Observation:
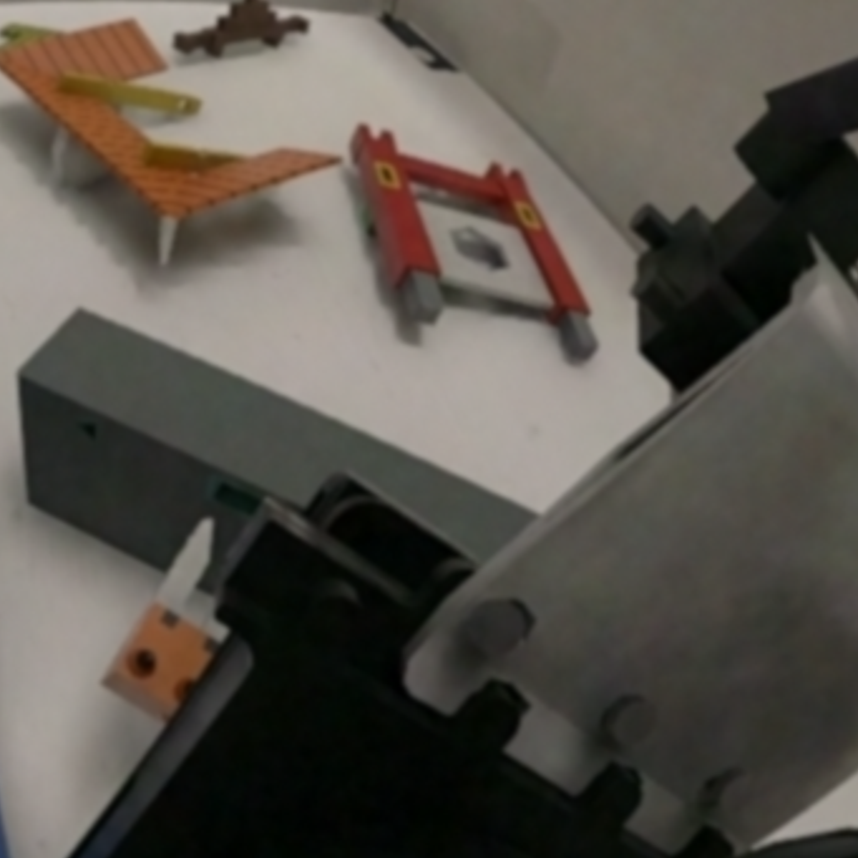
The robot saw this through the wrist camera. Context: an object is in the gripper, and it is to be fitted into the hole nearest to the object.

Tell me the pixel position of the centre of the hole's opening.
(254,507)
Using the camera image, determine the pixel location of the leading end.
(234,540)
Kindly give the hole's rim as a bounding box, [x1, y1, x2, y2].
[211, 478, 298, 536]
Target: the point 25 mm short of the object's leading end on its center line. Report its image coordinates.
(192,615)
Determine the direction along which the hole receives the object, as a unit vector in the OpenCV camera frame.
[0.41, -0.68, 0.61]
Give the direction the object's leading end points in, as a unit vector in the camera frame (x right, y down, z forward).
[0.43, -0.72, 0.54]
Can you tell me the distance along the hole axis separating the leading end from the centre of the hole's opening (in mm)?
12.5 mm
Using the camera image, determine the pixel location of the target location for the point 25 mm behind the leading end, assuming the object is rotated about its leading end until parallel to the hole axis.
(193,611)
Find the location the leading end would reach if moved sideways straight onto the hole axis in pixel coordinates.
(235,539)
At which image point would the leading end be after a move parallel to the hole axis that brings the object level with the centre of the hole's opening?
(253,508)
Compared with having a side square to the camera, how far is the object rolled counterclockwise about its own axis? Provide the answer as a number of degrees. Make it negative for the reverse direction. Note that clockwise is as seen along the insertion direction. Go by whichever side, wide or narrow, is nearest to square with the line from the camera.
-8
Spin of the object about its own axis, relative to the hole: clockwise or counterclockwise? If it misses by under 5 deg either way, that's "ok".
clockwise
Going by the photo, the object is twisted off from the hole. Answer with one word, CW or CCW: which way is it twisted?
CW
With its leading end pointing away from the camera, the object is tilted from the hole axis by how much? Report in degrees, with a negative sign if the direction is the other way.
-5
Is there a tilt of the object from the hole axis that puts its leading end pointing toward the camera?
yes
